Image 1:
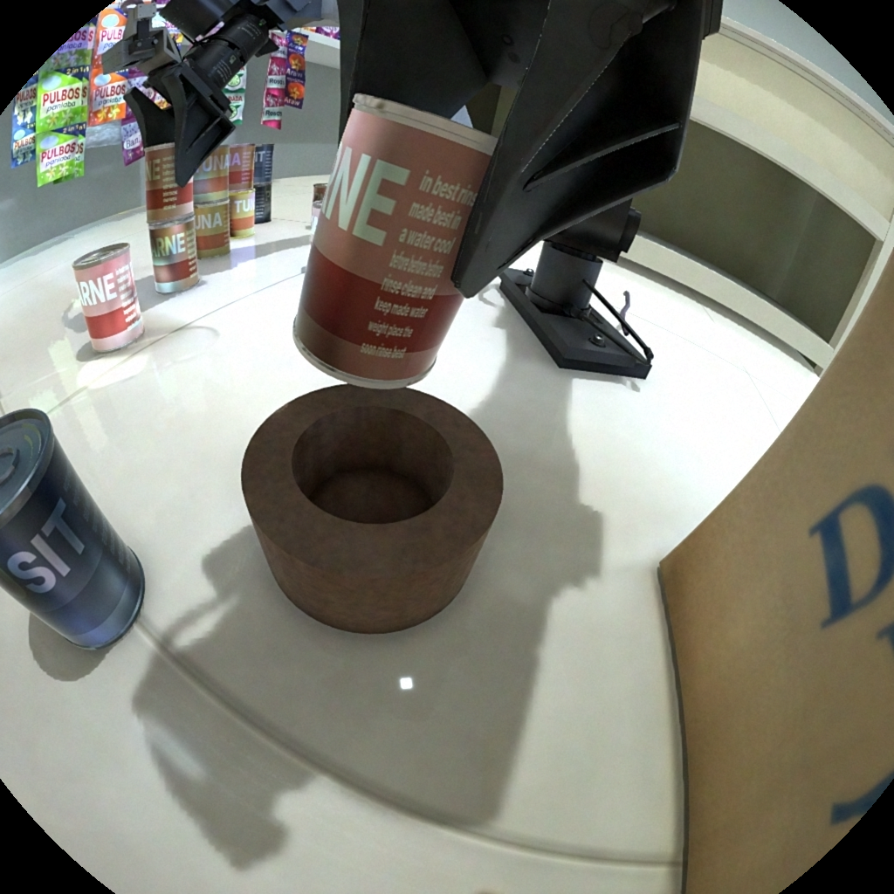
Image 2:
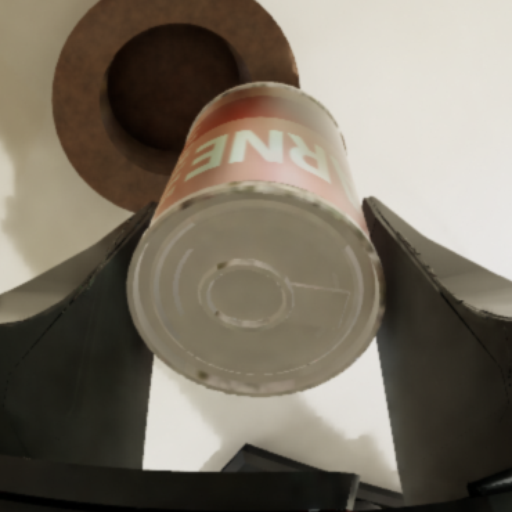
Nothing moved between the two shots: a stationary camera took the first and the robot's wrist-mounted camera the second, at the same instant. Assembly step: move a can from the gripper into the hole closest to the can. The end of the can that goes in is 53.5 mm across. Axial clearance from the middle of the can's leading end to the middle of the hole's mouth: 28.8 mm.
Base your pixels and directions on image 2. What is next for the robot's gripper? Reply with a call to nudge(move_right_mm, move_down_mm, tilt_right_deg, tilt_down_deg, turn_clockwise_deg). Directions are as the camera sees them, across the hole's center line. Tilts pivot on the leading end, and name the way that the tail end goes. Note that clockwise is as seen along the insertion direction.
nudge(-26.8, -16.1, 13, -4, 0)
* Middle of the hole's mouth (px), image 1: (373, 456)
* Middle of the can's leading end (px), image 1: (365, 338)
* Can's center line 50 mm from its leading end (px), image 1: (410, 210)
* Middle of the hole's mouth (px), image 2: (177, 101)
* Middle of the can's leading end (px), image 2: (265, 160)
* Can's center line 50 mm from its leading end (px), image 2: (260, 234)
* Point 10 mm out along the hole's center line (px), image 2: (178, 106)
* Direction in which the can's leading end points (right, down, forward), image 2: [-0.04, -0.38, 0.92]
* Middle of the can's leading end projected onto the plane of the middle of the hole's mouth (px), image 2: (250, 139)
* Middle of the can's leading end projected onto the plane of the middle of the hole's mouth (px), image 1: (361, 402)

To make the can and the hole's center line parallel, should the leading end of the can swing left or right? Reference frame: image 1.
Right
